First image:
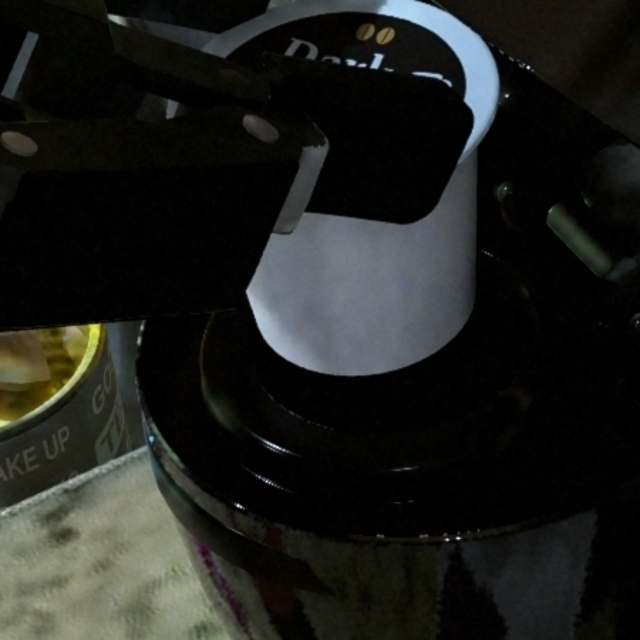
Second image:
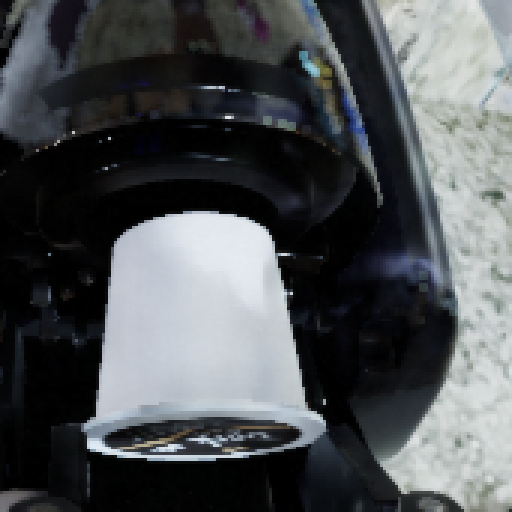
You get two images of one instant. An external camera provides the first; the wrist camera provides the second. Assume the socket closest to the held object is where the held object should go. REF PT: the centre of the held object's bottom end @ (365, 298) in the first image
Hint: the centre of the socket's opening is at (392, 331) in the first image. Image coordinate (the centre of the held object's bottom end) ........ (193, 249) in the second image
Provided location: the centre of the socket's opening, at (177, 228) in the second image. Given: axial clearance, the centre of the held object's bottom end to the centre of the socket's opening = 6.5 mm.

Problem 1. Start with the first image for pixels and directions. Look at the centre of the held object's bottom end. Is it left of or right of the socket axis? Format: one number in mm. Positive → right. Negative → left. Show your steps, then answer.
Leading end at (365, 298), socket at (392, 331)
Gap along the axis ≈ 6.5 mm
Pushed straight in, it lands at (370, 328)
Its miss has a component of 21.7 px left
Scale that way ≈ 6.13 px/mm
Offset = 21.7 / 6.13 = 3.5 mm
So: -3.5

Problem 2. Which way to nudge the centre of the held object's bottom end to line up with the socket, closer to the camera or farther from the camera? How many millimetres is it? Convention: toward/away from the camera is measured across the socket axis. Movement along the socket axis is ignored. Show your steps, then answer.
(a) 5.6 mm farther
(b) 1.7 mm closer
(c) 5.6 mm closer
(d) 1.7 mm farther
The first image: leading end at (365, 298), socket at (392, 331)
The second image: leading end at (193, 249), socket at (177, 228)
Let g be the gap along the axis, d the offset away from the first image's camera, and s the offset to the right in the first image
s ≈ -3.5 mm
In the first image it looks 6.0 mm out along the axis: 0.74 g + 0.67 d = 6.0
In the second image it looks 3.3 mm across the axis (right is positive): 0.86 d - 0.52 s = 3.3
Solving: g = 6.5 mm, d = 1.7 mm
So: b
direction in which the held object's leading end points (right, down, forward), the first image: [0.12, 0.76, 0.64]
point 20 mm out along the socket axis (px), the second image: (182, 309)
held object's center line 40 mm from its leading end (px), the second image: (202, 424)
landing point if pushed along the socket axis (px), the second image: (191, 223)

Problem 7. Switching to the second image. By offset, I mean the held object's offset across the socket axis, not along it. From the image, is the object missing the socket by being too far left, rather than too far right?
No

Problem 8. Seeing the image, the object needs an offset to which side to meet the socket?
The left
